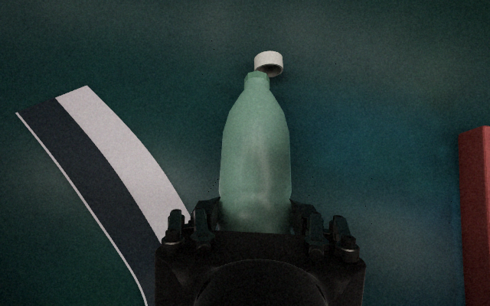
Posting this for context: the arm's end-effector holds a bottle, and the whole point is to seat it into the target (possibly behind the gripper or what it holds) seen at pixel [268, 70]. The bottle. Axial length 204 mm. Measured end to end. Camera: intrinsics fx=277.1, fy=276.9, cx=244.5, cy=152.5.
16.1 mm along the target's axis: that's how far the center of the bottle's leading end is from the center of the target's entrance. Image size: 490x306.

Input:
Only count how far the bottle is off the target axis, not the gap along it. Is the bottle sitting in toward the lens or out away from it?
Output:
in
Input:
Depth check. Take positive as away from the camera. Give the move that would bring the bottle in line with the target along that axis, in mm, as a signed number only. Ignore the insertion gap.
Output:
+16
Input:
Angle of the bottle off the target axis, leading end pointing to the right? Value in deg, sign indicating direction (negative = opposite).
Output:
3
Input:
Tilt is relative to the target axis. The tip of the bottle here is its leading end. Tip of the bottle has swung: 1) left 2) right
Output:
2
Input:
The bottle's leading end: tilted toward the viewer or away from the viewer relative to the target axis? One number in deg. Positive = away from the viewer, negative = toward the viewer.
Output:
13
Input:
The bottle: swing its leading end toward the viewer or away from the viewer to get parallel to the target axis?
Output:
toward
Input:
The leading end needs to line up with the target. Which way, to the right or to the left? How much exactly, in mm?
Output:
13 mm right
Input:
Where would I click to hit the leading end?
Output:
[256, 79]
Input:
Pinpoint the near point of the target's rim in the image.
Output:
[268, 64]
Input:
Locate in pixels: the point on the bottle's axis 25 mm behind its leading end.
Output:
[256, 99]
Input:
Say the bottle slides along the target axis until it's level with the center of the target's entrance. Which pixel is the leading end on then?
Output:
[256, 64]
